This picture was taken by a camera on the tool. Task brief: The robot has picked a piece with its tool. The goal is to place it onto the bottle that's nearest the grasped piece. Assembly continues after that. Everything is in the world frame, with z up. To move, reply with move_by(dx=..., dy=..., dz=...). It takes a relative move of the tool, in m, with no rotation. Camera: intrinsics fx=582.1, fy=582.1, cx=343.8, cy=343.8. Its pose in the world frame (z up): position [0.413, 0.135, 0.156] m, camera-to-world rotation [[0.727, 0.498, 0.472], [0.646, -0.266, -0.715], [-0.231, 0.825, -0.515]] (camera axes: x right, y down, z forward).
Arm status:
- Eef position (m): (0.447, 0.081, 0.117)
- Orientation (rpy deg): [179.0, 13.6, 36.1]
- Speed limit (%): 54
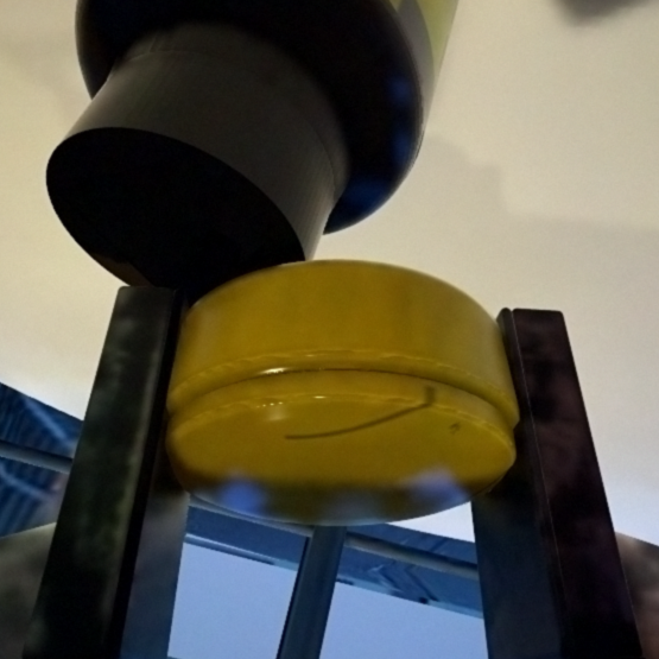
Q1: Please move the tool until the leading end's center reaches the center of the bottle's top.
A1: move_by(dx=-0.023, dy=-0.006, dz=-0.006)

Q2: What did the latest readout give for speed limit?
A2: 54%

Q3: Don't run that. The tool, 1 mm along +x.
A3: move_by(dx=0.001, dy=0.000, dz=0.000)
